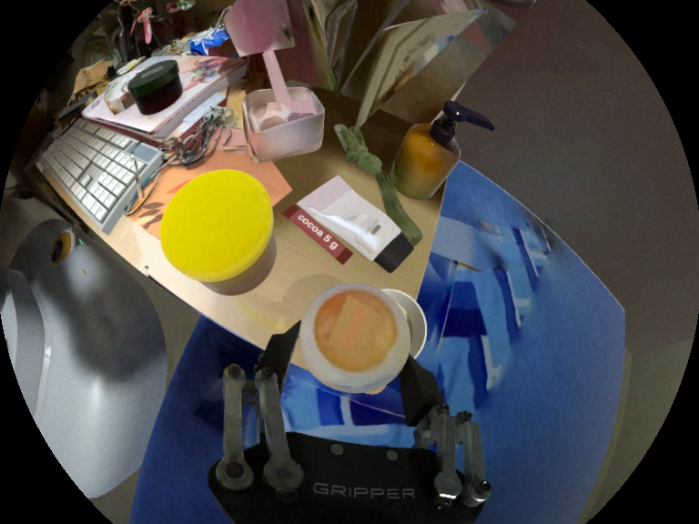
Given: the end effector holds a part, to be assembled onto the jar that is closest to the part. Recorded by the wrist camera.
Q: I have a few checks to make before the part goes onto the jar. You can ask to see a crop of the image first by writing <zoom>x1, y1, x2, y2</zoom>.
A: <zoom>180, 150, 480, 450</zoom>
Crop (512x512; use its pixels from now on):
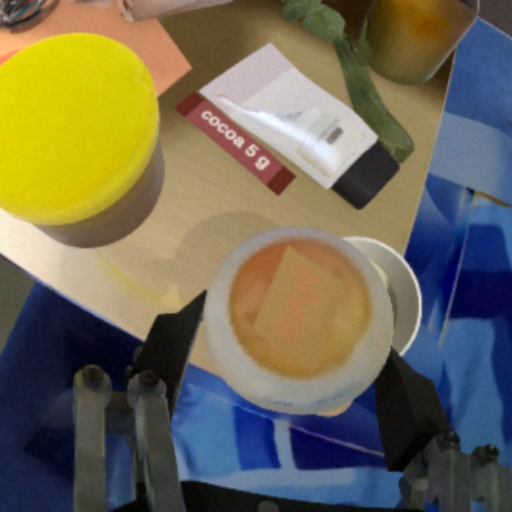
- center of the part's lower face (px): (294, 323)
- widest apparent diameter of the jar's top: 138 px
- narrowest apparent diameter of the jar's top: 131 px
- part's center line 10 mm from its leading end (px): (300, 318)
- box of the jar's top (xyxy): [290, 237, 421, 374]
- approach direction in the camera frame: [-0.18, 0.35, 0.92]
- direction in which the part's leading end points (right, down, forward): [-0.22, 0.46, 0.86]
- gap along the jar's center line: 14.6 mm
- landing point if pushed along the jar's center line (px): (287, 324)
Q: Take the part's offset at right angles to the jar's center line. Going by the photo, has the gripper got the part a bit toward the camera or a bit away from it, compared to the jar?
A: A bit toward the camera, 32.8 mm.
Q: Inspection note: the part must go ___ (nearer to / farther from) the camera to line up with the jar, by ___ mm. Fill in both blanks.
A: Farther from, 32.8 mm
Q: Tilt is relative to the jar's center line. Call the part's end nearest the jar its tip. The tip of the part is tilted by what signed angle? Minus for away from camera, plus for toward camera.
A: +4°
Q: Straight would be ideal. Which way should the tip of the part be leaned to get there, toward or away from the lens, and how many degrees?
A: Away from the lens, 4°
